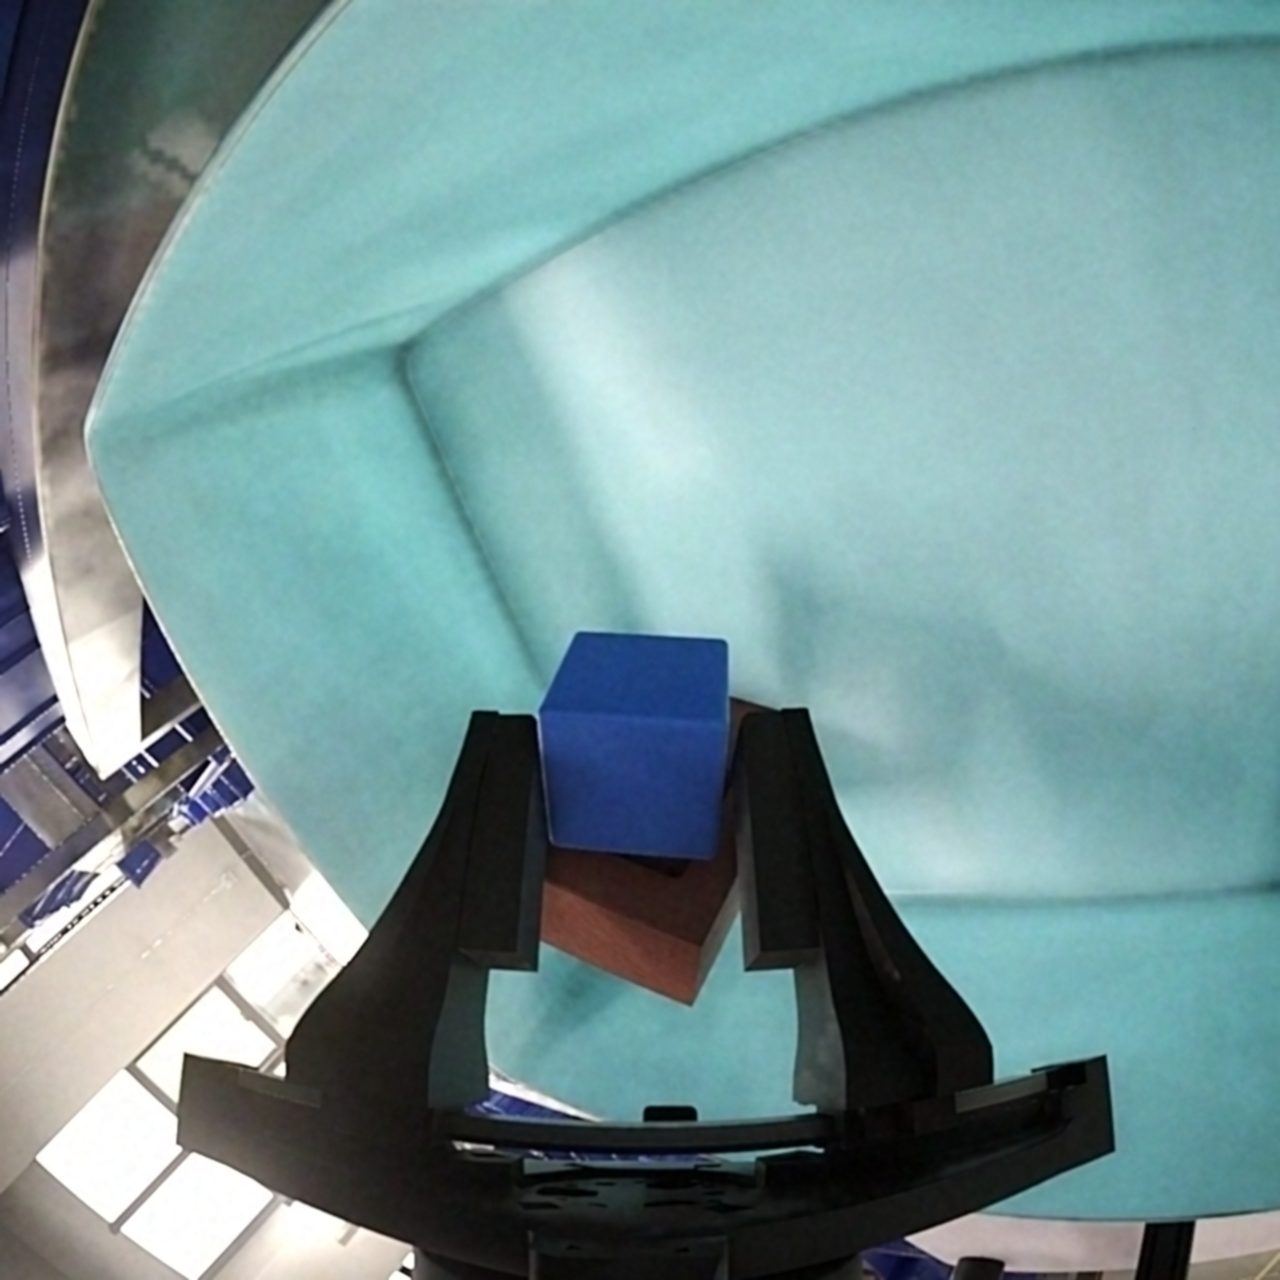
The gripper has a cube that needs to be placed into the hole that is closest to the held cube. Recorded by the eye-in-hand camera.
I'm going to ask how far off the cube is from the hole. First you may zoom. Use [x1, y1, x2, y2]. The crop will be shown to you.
[360, 530, 880, 1050]
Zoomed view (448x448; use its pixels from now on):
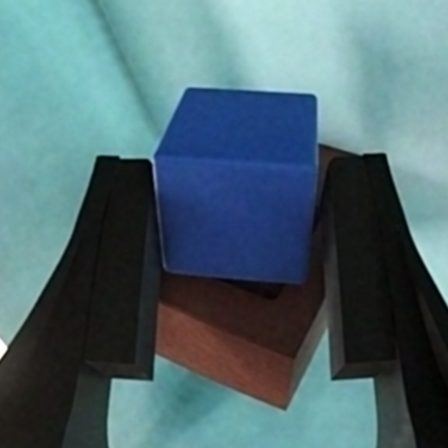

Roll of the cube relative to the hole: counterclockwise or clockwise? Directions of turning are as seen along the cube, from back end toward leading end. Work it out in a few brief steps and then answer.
Across its leading end, its midline runs from (177, 229) to (308, 239)
Matched to the hole, that would run from (185, 216) to (303, 254)
So it's rolled about 19° counterclockwise
Answer: Counterclockwise

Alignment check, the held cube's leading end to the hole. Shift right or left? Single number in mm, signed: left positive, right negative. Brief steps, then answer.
Leading end at (242, 235), hole at (241, 230)
Gap along the axis ≈ 9.4 mm
Pushed straight in, it lands at (242, 258)
Its miss has a component of 0.6 px right
Scale that way ≈ 3.64 px/mm
Offset = 0.6 / 3.64 = 0.2 mm
Answer: 0.2

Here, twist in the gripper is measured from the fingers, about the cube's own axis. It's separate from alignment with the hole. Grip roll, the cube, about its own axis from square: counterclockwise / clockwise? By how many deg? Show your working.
Across its leading end, its midline runs from (177, 229) to (308, 239)
Square in the fingers, that would run from (176, 234) to (308, 235)
So it's rolled about 6° clockwise
Answer: Clockwise, 6°

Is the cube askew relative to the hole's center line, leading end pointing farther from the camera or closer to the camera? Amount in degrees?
Closer, 7°

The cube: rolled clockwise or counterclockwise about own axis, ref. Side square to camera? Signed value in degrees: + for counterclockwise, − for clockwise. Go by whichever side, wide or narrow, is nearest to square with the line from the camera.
-7

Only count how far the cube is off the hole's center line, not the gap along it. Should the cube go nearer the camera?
No

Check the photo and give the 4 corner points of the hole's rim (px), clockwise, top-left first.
(215, 172), (326, 209), (275, 302), (150, 251)

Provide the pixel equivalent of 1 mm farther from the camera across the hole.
2.6

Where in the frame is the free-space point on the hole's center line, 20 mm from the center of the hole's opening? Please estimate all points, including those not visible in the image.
(242, 178)

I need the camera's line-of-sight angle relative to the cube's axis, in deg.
49°

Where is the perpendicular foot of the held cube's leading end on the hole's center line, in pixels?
(241, 207)
